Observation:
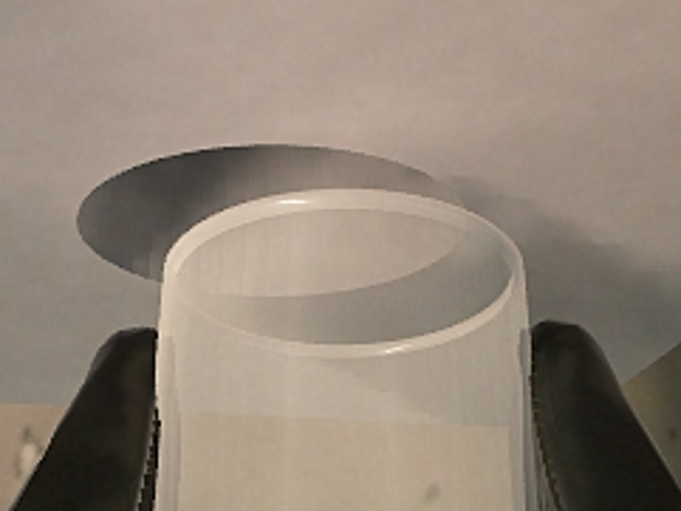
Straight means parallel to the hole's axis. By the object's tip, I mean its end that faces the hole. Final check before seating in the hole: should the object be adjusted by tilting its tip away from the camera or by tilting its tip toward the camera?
It should be adjusted by tilting its tip 5° toward the camera.

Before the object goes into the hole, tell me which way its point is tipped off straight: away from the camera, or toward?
Away

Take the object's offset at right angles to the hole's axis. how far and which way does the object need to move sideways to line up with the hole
5.1 mm left

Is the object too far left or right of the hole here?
right
